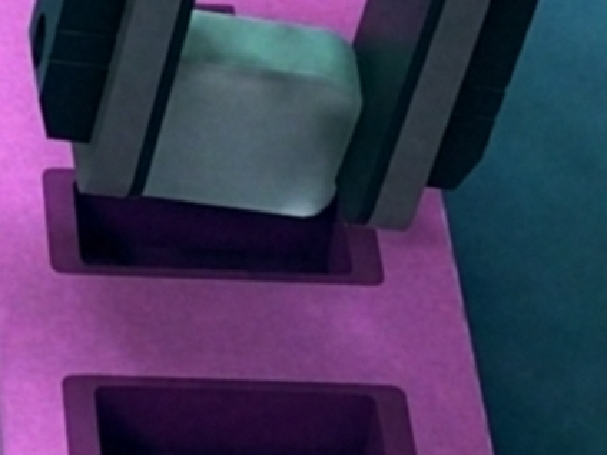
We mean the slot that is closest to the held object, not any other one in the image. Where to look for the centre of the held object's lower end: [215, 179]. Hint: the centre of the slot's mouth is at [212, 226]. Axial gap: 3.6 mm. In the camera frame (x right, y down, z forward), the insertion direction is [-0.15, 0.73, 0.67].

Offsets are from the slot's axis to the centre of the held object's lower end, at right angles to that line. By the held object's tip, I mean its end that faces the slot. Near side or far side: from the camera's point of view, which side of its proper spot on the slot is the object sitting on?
Far side

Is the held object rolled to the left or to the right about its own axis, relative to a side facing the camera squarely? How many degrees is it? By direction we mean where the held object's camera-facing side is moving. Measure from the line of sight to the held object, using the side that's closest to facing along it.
right, 15°

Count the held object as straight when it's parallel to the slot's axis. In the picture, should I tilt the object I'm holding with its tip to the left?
No

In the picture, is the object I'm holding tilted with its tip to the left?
Yes

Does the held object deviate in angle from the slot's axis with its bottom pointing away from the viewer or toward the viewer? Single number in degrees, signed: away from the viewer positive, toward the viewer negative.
-1

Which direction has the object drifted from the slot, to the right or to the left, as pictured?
It has drifted to the left.

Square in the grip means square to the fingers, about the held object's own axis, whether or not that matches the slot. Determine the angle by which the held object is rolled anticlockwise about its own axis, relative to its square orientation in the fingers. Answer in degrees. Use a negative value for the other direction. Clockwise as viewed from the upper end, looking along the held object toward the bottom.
-2
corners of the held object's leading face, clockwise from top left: [108, 138], [316, 167], [323, 219], [112, 191]
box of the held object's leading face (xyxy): [108, 138, 323, 219]
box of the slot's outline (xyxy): [71, 177, 354, 275]
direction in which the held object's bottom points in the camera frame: [-0.25, 0.72, 0.65]
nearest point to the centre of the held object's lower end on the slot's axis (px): [216, 203]
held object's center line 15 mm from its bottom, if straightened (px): [232, 82]
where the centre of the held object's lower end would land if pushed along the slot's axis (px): [211, 202]
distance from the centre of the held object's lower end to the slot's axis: 4.4 mm
